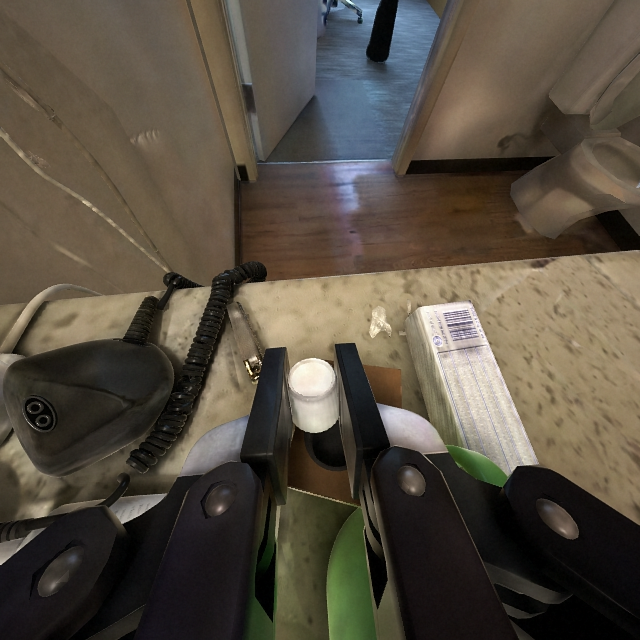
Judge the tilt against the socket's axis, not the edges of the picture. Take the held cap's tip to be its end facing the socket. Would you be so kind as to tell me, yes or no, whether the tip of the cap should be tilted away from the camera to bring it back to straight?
Yes
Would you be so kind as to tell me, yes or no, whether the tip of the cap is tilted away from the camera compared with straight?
No
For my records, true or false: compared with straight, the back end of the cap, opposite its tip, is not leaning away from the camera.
False
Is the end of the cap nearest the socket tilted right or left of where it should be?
left
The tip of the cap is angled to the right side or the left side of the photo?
It is angled to the left side.
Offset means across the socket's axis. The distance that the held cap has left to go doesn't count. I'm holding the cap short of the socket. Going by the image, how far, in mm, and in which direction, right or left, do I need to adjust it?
4.0 mm, right
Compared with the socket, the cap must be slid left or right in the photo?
Right
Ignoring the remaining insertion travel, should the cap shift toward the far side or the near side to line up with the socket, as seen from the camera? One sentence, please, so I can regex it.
It should shift toward the near side.
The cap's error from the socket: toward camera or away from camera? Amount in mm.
Away from camera, 9.2 mm.
